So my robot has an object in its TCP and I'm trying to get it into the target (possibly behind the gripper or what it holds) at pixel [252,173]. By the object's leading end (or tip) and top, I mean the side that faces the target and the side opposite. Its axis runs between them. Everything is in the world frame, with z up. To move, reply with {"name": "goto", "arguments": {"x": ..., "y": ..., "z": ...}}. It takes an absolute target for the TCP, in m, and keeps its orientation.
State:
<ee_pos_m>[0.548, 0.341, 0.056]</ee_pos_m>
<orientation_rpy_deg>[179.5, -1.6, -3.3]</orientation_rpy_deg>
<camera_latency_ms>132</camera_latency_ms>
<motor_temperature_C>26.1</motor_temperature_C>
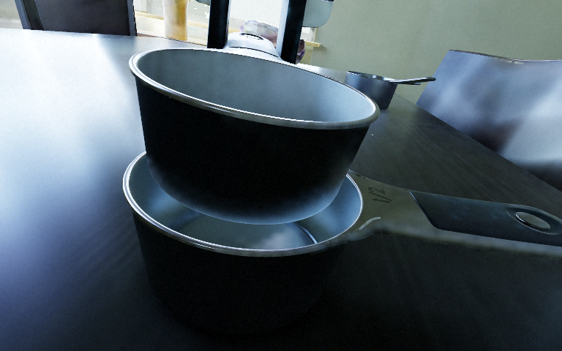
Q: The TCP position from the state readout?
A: [0.548, 0.341, 0.056]

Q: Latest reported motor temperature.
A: 26.1 C

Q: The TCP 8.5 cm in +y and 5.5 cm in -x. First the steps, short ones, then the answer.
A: Now at [0.548, 0.341, 0.056]
Move by [-0.055, 0.085, 0.000]
x: 0.548 - 0.055 = 0.493
y: 0.341 + 0.085 = 0.426
z: 0.056 + 0.000 = 0.056
So: {"name": "goto", "arguments": {"x": 0.493, "y": 0.426, "z": 0.056}}
